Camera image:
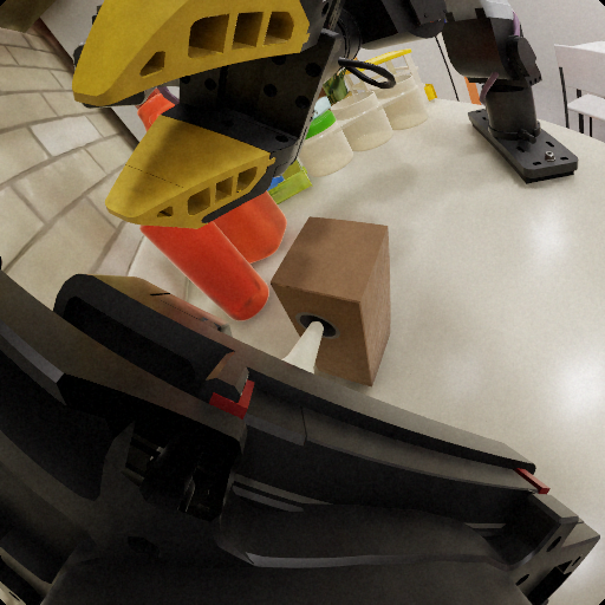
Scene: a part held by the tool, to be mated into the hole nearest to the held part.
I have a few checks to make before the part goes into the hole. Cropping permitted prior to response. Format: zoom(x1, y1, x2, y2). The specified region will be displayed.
zoom(250, 270, 370, 390)
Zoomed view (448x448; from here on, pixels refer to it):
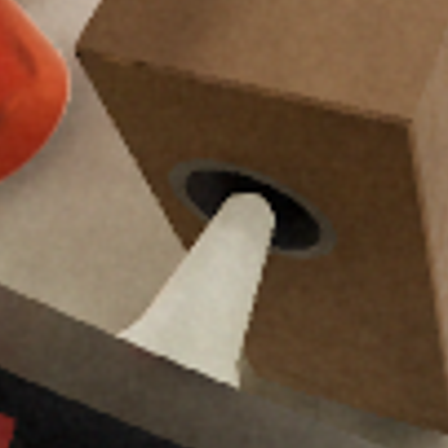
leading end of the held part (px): [255, 201]
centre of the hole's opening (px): [251, 211]
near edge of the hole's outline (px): [264, 183]
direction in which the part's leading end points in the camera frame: [0.38, -0.70, 0.60]
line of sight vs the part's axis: 55°
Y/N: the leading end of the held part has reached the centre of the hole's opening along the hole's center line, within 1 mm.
yes
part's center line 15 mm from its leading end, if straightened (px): [206, 306]
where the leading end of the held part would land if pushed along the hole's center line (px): [257, 196]
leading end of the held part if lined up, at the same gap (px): [249, 215]
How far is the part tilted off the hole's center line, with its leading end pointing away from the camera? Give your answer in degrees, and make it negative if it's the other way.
11
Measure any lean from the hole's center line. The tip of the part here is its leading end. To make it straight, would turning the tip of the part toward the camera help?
Yes
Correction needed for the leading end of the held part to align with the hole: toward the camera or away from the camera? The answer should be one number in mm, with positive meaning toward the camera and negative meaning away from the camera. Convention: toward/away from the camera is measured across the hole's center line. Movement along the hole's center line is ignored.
-4.9
